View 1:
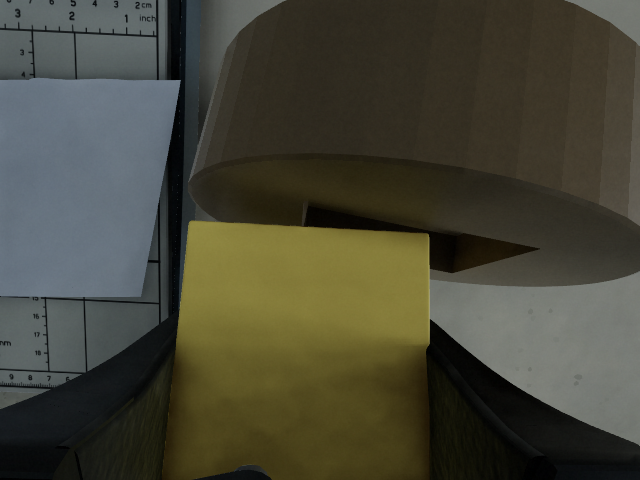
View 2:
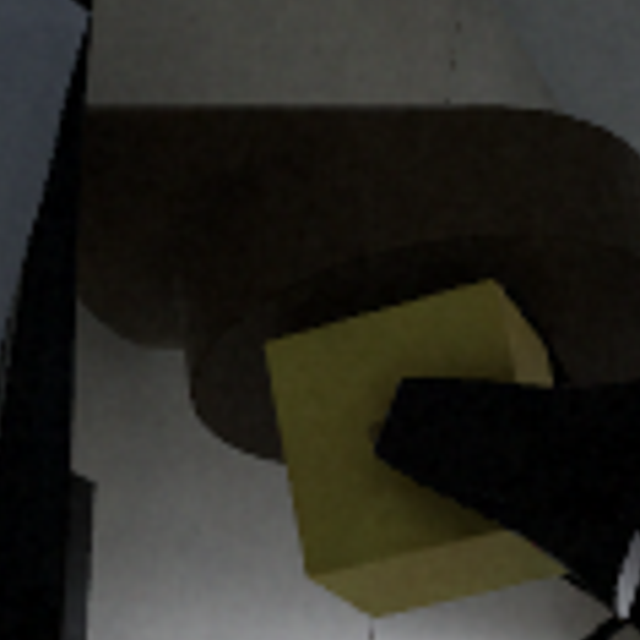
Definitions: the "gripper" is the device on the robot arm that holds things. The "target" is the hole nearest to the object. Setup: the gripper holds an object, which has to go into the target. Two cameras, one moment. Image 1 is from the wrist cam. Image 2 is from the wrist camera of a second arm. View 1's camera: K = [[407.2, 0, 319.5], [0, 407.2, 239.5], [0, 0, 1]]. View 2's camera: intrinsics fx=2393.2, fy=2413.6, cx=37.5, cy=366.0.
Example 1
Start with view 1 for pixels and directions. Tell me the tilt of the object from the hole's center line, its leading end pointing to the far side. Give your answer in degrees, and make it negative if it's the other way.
-1
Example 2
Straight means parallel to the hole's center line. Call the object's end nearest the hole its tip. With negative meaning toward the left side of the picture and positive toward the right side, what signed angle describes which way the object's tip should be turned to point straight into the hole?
+9°
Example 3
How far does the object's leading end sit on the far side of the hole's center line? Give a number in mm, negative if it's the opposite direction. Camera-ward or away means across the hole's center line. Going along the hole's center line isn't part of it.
-1.8
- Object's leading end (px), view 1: (307, 245)
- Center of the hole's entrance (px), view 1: (394, 245)
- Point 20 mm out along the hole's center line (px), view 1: (384, 306)
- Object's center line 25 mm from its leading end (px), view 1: (303, 324)
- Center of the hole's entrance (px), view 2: (436, 365)
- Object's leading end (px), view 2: (407, 342)
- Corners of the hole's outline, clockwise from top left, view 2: (293, 348), (518, 285), (571, 381), (361, 437)
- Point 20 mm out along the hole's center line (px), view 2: (449, 433)
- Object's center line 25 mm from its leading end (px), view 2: (427, 436)
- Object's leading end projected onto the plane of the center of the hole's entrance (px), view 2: (404, 323)
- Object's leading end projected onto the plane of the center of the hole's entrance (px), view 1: (310, 228)
